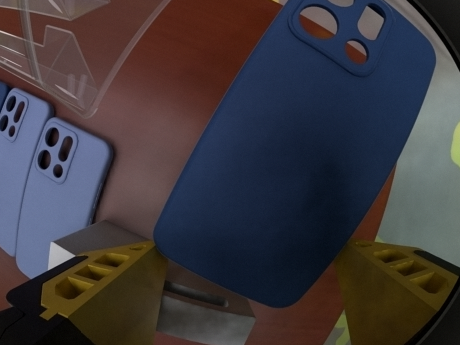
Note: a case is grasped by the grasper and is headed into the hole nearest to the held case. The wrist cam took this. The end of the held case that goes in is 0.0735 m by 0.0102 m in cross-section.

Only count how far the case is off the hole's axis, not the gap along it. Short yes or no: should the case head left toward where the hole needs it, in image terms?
Yes
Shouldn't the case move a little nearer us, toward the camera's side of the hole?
No
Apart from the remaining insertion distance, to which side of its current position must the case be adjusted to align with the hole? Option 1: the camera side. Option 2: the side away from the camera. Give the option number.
2
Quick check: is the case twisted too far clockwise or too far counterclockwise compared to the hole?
clockwise
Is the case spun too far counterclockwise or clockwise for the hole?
Clockwise
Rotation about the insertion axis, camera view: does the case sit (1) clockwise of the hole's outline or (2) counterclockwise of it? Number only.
1
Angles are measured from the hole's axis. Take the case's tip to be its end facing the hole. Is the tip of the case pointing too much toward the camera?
No
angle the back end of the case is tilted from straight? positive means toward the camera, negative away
+16°
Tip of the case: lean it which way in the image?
Right
